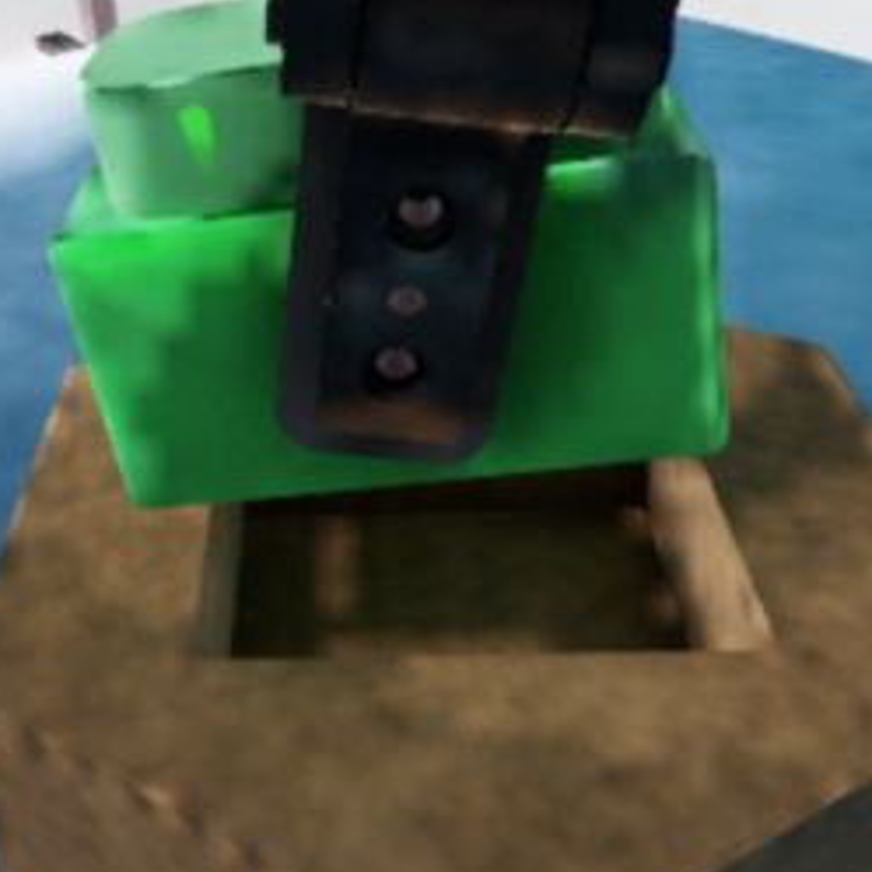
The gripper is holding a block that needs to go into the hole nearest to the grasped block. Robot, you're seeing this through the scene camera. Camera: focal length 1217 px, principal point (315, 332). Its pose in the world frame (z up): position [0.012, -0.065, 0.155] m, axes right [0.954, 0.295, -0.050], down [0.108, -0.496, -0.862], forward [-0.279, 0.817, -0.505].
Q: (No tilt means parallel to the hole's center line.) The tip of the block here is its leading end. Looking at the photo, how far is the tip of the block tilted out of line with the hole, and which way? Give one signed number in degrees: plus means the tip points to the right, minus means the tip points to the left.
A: 8°
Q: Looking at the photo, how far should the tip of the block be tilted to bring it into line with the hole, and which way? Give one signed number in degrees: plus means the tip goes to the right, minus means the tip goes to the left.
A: -8°
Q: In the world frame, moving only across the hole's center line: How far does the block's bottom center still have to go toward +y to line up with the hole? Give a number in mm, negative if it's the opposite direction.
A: -2.6
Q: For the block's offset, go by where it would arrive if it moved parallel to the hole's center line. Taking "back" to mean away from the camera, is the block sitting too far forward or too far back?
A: too far back
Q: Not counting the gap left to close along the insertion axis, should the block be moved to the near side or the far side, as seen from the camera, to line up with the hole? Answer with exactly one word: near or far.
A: near
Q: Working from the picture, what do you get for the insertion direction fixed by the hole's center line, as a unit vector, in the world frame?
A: [0.00, 0.00, -1.00]
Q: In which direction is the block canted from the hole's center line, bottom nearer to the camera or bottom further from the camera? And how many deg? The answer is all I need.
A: 1 degree further
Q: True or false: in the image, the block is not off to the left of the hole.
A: False
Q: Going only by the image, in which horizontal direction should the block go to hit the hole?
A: Rightward
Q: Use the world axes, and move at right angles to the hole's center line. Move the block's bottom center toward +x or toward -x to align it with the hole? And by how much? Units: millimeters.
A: 6.2 mm +x
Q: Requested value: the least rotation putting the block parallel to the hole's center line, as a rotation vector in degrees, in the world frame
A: [-2, 7, 0]
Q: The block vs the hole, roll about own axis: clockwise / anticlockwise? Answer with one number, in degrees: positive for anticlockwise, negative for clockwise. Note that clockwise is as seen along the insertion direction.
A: -3
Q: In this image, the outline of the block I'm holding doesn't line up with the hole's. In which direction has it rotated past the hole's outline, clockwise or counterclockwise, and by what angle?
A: Clockwise, 3°.
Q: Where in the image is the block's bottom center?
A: (417, 340)
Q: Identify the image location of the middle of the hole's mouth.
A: (458, 488)
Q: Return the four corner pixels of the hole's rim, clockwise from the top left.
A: (230, 373), (659, 361), (779, 649), (185, 660)
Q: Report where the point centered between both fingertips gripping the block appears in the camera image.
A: (383, 271)
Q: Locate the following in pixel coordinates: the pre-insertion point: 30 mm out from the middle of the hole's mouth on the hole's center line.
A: (460, 298)
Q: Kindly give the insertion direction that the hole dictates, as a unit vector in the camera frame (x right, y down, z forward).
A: [0.05, 0.86, 0.51]
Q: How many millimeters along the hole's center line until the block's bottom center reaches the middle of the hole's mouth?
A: 21.6 mm
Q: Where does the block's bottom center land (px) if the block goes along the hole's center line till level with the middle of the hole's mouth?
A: (418, 470)
